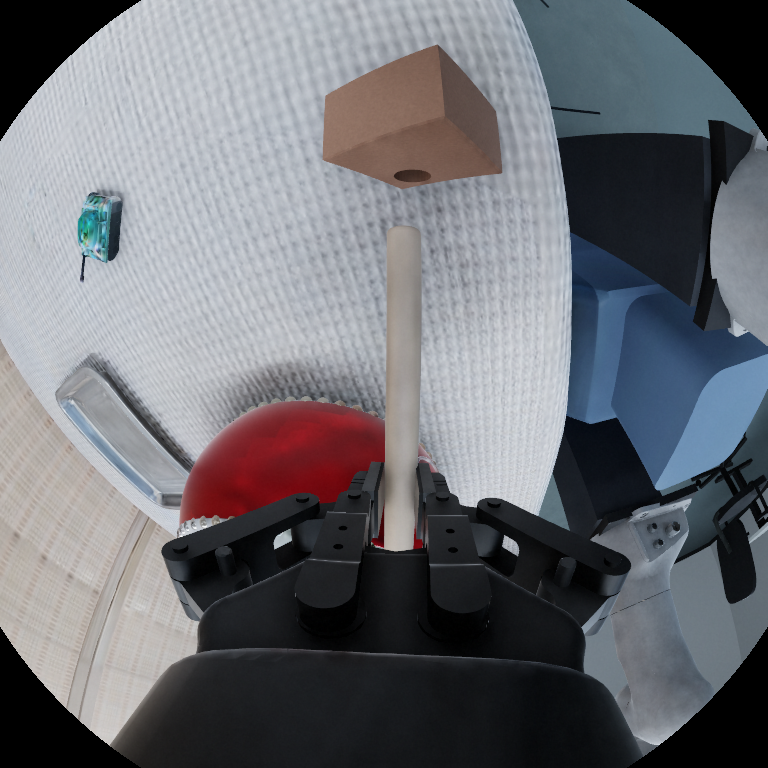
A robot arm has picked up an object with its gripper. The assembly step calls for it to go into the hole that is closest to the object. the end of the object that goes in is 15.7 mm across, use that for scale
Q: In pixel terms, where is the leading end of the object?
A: [403, 229]
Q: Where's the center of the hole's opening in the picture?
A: [412, 176]
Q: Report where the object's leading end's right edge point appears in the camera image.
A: [420, 229]
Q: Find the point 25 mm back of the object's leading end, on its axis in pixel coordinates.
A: [404, 281]
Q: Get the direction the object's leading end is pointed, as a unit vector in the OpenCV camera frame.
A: [0.00, -0.99, -0.14]
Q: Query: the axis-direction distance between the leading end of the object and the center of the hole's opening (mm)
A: 25
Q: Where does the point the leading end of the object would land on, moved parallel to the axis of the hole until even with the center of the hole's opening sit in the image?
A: [402, 179]
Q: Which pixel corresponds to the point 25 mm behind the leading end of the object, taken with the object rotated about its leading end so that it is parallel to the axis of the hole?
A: [404, 282]
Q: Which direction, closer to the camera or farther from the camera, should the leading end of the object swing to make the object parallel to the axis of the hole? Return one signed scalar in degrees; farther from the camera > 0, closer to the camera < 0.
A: -8
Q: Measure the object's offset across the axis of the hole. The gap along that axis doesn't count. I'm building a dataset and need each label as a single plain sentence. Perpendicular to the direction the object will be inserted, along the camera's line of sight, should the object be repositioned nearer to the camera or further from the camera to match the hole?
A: It should be repositioned nearer to the camera.
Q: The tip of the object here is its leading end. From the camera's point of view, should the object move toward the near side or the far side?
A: Toward the near side.
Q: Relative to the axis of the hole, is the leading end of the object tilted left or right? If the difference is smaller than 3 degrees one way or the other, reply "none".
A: none
